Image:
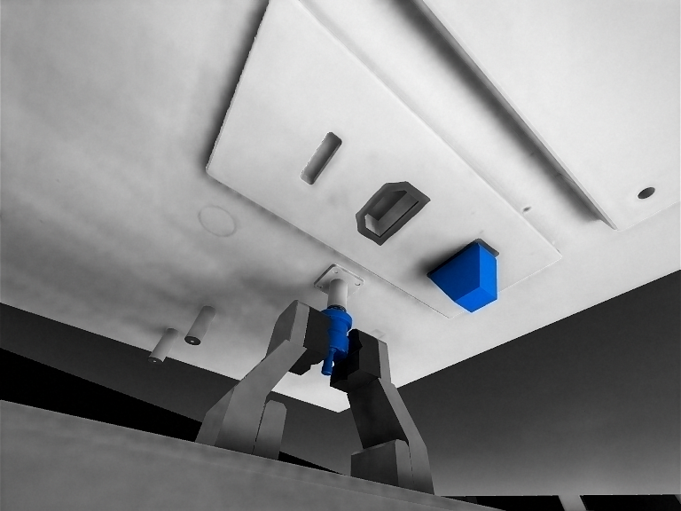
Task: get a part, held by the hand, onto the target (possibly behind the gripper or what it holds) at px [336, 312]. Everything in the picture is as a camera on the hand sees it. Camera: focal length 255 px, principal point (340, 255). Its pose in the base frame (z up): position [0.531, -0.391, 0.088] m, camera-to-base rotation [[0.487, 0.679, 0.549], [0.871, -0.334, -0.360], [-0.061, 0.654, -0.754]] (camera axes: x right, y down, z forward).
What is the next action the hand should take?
Tilt the part's back end 3 deg to the right and 5 deg toward the viewer, pivoting on its leading end. Then push it straight on.
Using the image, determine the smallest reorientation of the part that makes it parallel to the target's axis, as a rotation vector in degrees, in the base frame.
[-5, -2, 0]
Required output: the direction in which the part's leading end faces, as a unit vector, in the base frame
[-0.04, 0.09, -1.00]
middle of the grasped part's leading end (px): (334, 318)
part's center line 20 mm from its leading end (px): (327, 367)
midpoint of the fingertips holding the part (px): (333, 325)
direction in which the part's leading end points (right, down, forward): [0.12, -0.71, 0.70]
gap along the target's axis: 3.1 mm
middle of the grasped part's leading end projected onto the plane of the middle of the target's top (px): (335, 311)
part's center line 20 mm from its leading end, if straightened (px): (330, 366)
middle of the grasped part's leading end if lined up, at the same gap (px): (335, 318)
